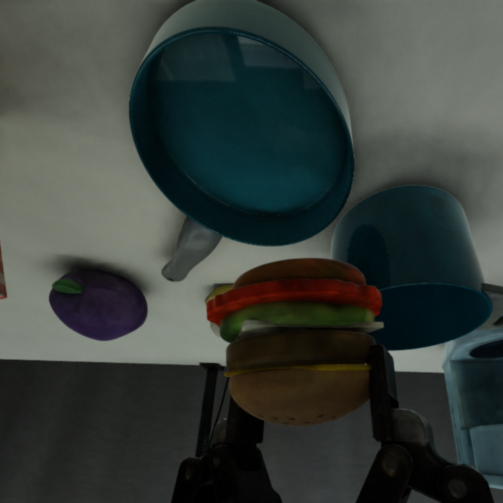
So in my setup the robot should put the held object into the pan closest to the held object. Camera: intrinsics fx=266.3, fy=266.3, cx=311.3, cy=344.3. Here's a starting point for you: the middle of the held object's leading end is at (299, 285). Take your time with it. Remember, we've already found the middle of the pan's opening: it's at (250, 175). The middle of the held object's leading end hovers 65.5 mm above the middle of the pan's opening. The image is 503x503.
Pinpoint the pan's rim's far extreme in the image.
(251, 243)

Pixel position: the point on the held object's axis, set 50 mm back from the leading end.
(306, 388)

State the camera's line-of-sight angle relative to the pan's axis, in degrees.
39°

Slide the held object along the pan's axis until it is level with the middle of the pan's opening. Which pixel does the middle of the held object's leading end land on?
(303, 186)

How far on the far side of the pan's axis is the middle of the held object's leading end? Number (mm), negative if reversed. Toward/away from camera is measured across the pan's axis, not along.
1.1

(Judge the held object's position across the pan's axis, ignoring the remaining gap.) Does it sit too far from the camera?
Yes.

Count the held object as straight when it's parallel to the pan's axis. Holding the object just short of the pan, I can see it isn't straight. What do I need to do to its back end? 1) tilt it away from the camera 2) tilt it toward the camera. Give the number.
2

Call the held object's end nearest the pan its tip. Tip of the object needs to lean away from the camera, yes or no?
Yes

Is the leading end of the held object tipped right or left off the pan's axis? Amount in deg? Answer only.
Left, 7°

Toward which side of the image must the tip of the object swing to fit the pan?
Right
